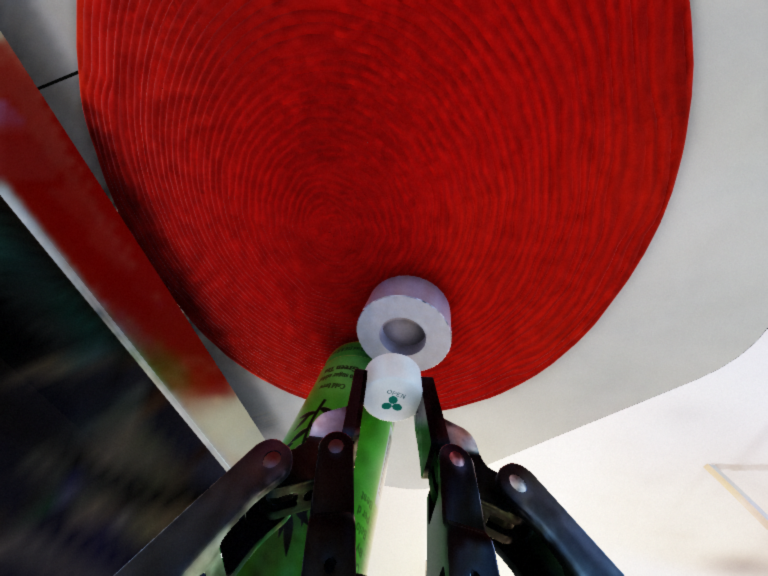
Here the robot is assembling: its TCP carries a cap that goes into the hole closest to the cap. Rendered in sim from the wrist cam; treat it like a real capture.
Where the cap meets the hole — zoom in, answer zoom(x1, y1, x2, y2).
zoom(340, 280, 480, 420)
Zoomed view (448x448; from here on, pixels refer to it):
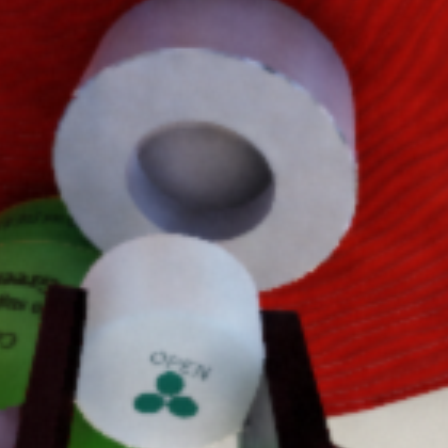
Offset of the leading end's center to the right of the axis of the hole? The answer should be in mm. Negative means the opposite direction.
-0.6
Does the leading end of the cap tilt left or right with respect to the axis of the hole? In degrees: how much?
Left, 10°
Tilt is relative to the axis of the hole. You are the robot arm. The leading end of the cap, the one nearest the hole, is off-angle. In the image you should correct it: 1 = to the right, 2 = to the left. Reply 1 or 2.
1
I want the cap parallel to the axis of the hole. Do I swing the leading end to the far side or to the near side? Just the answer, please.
Near side
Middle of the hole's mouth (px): (198, 183)
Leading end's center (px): (167, 302)
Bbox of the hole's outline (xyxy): [125, 120, 275, 241]
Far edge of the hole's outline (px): (186, 239)
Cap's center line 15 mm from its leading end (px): (168, 374)
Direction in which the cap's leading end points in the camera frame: [0.03, -0.40, 0.91]
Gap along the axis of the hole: 34.0 mm
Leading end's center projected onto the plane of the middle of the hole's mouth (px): (197, 177)
